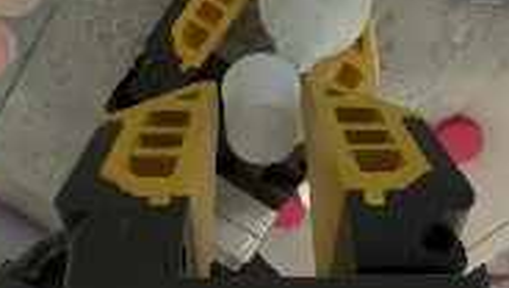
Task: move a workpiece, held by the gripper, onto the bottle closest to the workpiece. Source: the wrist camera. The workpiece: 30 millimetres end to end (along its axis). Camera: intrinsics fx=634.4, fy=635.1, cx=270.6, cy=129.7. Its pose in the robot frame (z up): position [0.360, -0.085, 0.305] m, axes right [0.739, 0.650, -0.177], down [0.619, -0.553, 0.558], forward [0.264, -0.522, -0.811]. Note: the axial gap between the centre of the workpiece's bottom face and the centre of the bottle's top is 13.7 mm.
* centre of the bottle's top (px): (292, 66)
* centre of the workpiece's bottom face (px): (261, 89)
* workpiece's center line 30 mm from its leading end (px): (262, 135)
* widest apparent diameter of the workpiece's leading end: 78 px
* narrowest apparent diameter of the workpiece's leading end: 71 px
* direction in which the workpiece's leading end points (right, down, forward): [-0.03, -0.48, 0.88]
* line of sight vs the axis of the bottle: 30°
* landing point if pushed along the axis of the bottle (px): (268, 68)
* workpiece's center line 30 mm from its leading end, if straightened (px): (240, 143)
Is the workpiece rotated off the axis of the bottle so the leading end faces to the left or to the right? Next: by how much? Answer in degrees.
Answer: left, 10°
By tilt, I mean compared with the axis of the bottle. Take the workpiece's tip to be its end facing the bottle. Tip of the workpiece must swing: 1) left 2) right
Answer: 2
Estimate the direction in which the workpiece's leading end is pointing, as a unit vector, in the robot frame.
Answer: [-0.09, -0.22, -0.97]
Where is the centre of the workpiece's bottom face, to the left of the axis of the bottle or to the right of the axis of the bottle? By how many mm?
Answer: left, 7.3 mm
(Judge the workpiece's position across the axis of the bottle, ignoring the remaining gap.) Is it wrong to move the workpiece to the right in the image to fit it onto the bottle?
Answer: No
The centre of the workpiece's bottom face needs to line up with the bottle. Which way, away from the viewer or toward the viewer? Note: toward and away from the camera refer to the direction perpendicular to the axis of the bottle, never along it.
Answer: toward
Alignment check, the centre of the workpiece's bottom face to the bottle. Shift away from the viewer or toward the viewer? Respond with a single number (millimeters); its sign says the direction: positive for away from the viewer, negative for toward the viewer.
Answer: -4.0
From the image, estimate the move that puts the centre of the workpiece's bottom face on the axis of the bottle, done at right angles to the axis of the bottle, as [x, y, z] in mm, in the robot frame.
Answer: [4.9, 6.7, 0.0]
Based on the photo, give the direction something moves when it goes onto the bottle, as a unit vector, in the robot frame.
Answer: [0.00, 0.00, -1.00]
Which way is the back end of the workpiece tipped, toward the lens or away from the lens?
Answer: Toward the lens
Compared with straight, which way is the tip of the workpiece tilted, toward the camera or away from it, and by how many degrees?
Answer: Away from the camera, 9°
